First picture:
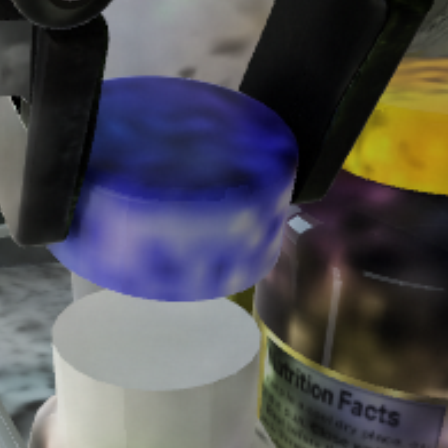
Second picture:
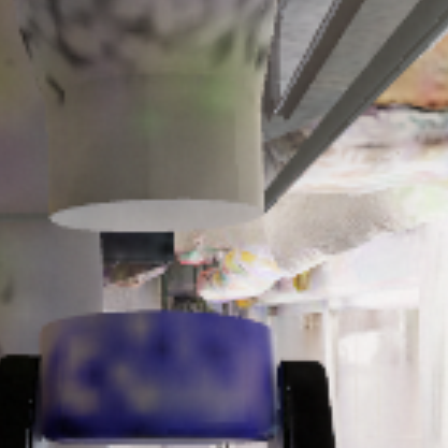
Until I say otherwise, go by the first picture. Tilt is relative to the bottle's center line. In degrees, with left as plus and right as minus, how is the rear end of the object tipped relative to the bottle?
-5°
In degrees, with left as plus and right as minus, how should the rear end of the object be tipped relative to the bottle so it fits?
+5°
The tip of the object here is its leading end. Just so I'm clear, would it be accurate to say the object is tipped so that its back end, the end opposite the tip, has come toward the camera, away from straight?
Yes
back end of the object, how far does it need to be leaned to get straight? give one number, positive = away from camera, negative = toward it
+9°
